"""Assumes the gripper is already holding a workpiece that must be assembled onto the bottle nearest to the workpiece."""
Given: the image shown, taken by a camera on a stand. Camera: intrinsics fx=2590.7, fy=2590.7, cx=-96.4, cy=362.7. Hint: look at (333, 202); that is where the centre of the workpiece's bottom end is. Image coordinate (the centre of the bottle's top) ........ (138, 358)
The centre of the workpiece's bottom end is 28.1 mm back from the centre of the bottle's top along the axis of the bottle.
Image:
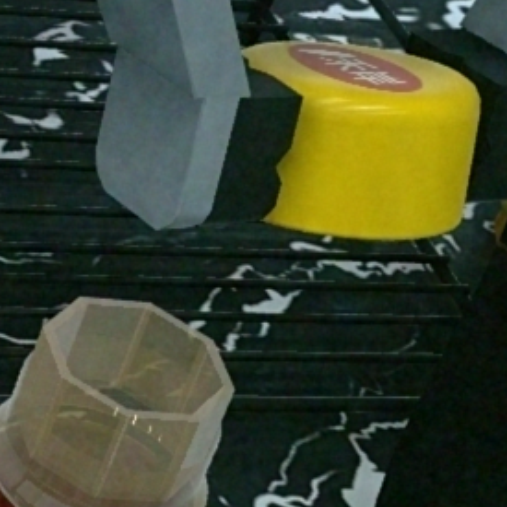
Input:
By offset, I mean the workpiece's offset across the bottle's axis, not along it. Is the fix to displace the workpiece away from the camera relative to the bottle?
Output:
No
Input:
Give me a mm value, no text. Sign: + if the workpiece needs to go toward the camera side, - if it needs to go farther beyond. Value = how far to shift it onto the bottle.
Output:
6.5
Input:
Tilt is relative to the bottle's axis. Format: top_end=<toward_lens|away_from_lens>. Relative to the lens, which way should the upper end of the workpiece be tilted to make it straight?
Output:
top_end=toward_lens
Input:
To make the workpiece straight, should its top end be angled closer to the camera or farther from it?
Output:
It should be angled closer to the camera.
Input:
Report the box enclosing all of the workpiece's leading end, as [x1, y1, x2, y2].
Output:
[207, 166, 460, 241]
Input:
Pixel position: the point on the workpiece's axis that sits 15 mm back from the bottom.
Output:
(351, 83)
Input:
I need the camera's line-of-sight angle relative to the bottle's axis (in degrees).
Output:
55°
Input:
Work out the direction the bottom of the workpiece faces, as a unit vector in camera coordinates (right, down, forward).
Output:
[-0.09, 0.94, 0.34]
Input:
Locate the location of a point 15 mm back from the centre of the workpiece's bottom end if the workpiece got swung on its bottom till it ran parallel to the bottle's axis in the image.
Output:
(377, 101)
